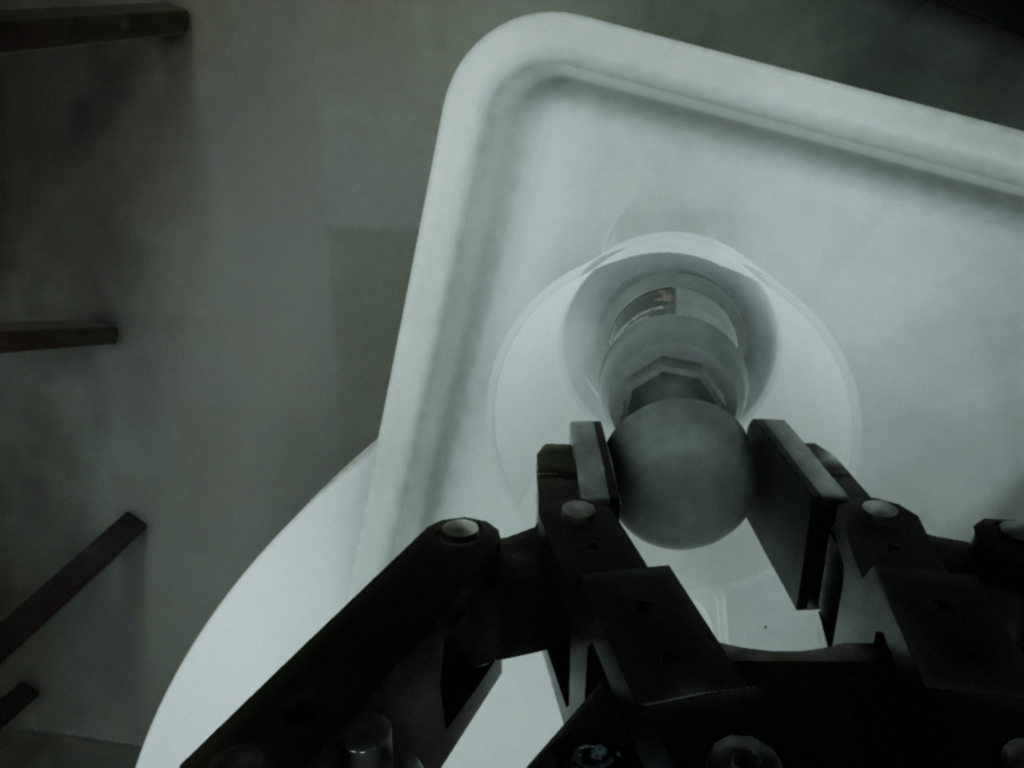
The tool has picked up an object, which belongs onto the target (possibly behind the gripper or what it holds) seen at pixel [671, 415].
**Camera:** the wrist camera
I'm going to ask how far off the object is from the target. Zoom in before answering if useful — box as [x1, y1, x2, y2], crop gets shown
[570, 330, 860, 620]
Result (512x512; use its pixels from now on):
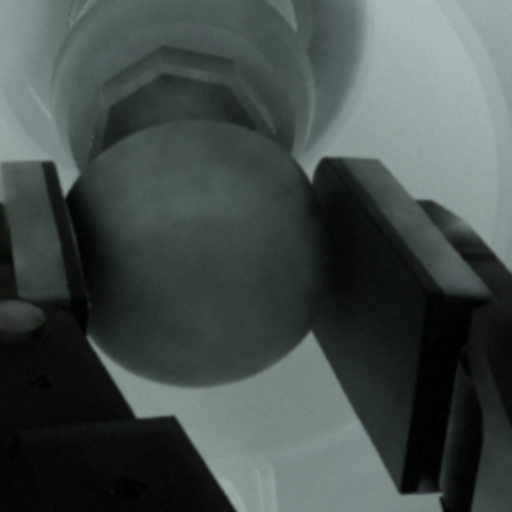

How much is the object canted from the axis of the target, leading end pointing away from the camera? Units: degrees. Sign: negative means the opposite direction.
-8

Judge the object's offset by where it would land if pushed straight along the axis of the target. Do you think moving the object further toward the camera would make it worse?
No

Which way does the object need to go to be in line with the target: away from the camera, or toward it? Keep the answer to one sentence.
It needs to go toward the camera.

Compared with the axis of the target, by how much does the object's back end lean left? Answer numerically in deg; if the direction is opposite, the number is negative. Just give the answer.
-10

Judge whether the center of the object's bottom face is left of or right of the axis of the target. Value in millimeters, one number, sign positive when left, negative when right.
-0.9

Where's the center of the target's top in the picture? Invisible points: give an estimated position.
(179, 151)

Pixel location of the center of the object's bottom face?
(187, 238)

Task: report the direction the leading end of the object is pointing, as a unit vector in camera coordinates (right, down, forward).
[0.01, -0.42, 0.91]

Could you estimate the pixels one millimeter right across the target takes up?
7.6

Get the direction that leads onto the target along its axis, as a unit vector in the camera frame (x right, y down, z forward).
[0.19, -0.30, 0.93]

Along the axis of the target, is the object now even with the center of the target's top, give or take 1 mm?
no

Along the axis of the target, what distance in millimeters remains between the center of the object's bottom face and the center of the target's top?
25.4 mm

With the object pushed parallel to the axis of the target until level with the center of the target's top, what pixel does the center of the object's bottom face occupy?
(186, 163)
